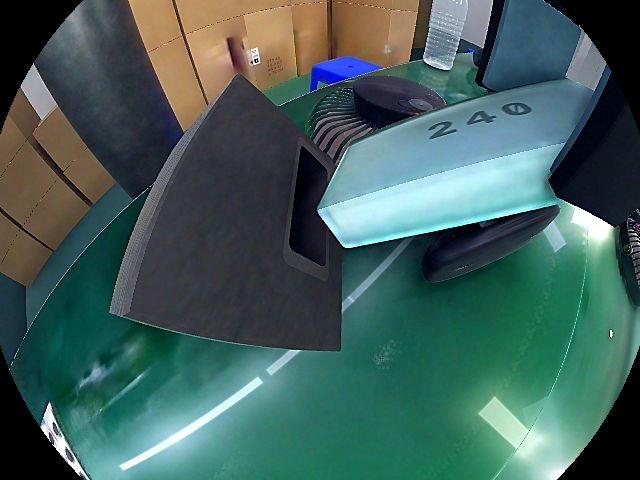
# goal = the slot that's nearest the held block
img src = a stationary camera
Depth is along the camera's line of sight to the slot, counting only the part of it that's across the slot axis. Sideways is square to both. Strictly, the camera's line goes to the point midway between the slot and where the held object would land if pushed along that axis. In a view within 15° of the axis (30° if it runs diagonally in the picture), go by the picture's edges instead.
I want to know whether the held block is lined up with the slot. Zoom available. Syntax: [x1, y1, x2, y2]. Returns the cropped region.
[230, 0, 610, 380]
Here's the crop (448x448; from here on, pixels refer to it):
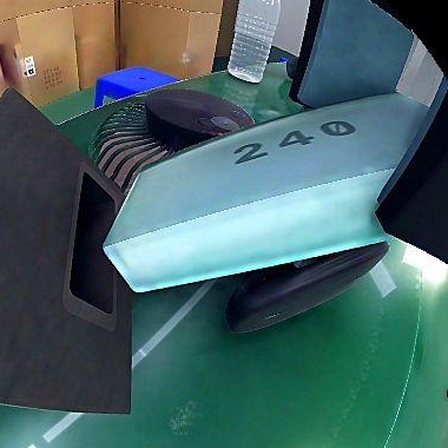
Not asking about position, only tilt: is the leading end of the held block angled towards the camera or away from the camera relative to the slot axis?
away
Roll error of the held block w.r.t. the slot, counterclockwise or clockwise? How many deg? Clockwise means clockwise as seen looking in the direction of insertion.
19.4° clockwise
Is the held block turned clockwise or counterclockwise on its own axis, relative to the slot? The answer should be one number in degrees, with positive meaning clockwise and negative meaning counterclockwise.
19.4
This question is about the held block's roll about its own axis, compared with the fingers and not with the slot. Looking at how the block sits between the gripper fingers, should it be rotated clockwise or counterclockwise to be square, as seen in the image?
Counterclockwise
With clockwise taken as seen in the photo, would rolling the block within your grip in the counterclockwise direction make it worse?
No
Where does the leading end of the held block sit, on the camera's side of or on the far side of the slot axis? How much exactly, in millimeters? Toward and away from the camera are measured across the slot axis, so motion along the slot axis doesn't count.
0.1 mm to the far side
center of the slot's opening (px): (96, 236)
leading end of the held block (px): (137, 219)
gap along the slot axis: 14.1 mm
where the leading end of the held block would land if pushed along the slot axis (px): (97, 237)
